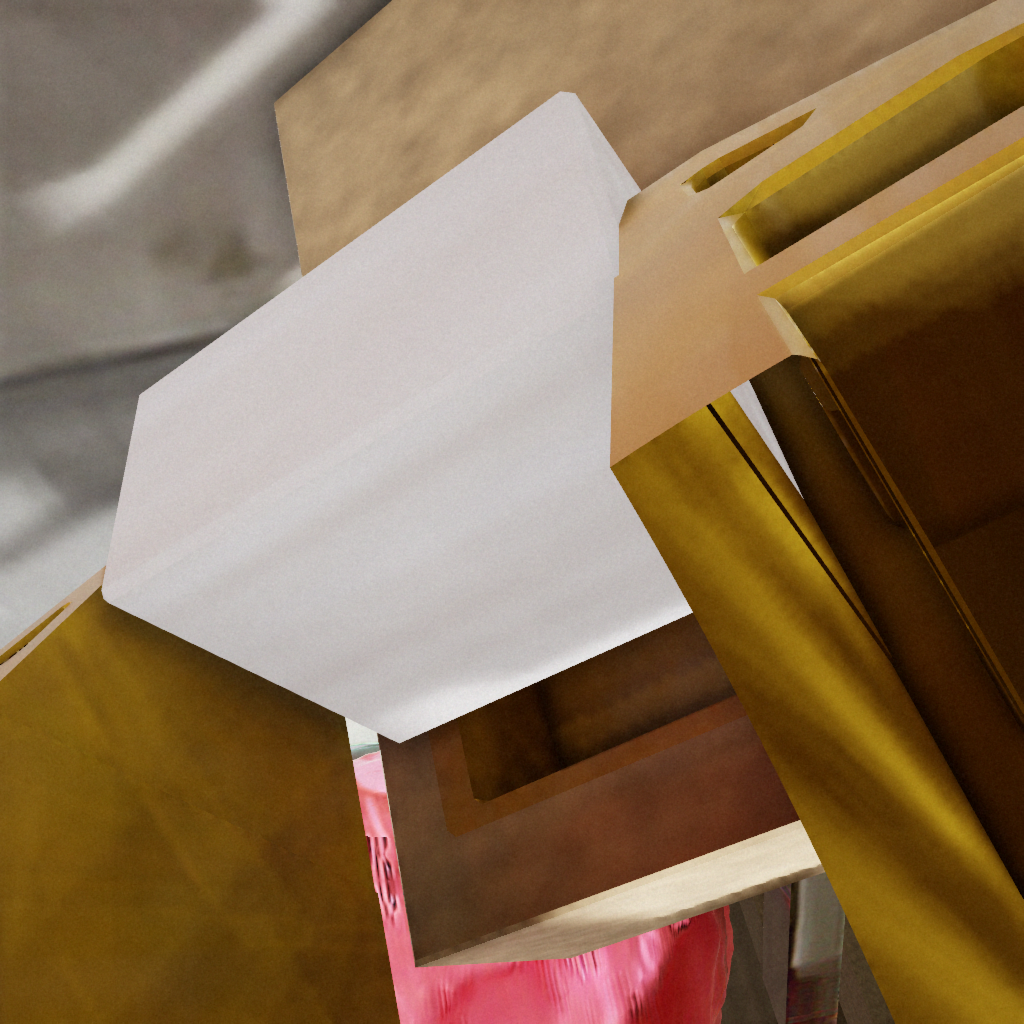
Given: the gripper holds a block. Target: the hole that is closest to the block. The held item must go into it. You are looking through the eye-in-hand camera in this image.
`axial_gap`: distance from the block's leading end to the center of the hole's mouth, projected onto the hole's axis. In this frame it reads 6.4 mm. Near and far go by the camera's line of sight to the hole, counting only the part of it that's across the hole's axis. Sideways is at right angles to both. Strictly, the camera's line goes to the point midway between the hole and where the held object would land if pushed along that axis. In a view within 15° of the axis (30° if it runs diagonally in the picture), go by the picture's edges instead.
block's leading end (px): [576, 559]
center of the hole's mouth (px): [640, 600]
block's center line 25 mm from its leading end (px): [349, 367]
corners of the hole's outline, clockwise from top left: [430, 593], [813, 382], [931, 610], [475, 806]
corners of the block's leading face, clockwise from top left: [390, 564], [760, 365], [839, 553], [398, 748]
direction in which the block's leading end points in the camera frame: [0.57, 0.47, 0.67]
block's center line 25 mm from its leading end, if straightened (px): [351, 427]
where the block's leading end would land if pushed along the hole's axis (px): [616, 583]
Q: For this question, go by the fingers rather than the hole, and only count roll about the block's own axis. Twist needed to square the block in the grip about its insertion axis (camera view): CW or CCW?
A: CCW
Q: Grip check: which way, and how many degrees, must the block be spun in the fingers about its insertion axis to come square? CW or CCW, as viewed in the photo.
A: CCW 2°
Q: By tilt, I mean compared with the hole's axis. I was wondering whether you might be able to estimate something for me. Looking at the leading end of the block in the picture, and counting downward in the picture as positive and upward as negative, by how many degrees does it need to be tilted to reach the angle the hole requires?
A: -7°
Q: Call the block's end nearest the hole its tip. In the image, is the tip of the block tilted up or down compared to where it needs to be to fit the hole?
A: down
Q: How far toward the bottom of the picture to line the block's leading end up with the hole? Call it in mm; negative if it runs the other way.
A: 0.2
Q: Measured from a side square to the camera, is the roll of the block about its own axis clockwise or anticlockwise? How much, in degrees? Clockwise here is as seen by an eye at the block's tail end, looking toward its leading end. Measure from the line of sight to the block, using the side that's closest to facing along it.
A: clockwise, 30°
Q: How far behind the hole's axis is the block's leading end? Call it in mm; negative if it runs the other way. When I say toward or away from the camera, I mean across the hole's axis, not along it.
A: 2.7
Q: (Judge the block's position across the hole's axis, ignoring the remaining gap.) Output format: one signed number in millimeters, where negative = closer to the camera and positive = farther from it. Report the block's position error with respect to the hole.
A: 2.7
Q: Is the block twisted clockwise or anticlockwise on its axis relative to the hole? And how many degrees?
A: clockwise, 1°
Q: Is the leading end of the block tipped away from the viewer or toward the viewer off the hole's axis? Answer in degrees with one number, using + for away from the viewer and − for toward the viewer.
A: -8
